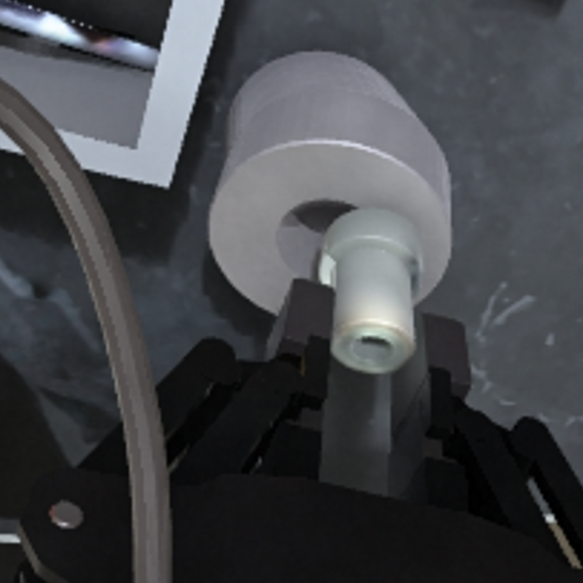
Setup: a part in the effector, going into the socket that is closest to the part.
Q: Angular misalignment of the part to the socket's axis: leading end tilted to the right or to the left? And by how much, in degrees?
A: 1 degree right
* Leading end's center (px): (373, 246)
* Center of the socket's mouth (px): (328, 243)
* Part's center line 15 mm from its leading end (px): (367, 297)
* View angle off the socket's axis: 40 degrees
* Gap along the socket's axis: 0.03 cm
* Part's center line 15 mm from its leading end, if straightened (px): (369, 296)
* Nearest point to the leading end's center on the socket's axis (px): (328, 244)
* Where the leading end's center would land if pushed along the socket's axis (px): (373, 245)
